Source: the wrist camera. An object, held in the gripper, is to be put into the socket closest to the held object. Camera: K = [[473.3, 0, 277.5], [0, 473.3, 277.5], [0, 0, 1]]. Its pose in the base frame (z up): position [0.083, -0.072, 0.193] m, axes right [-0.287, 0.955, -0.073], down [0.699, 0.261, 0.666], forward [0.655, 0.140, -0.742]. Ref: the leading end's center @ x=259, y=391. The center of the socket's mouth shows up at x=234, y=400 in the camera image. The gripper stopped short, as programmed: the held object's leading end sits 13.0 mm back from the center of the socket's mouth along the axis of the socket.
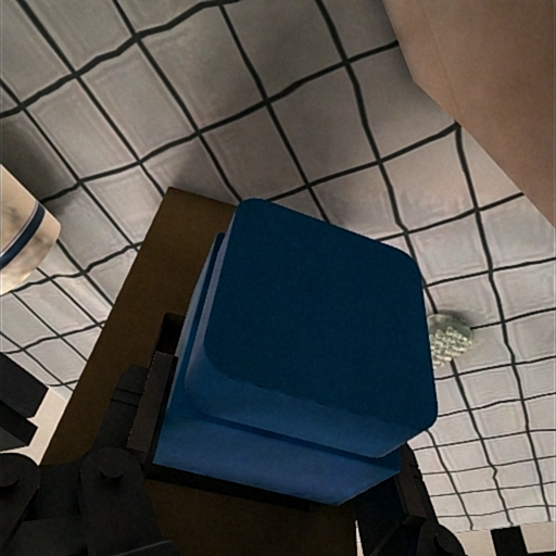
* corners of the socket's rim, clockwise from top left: x=165, y=311, x=321, y=350, x=320, y=514, x=110, y=471
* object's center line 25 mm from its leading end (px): x=286, y=357
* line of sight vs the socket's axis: 34°
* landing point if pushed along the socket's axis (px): x=250, y=410
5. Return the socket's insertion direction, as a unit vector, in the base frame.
[1.00, 0.00, 0.00]
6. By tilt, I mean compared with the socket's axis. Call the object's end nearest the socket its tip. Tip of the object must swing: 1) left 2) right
2
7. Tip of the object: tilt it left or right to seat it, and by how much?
Right by 6°
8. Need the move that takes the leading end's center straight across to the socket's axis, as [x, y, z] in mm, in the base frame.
[0.0, -6.6, -2.5]
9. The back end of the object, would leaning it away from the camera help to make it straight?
Yes
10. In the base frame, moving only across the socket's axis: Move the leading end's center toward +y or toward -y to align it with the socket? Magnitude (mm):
7 mm -y
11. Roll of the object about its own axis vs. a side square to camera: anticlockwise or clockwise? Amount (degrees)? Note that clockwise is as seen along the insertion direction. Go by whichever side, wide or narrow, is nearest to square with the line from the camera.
27° anticlockwise
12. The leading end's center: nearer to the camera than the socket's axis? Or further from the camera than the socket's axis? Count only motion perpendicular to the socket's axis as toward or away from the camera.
nearer
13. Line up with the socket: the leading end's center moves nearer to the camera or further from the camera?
further
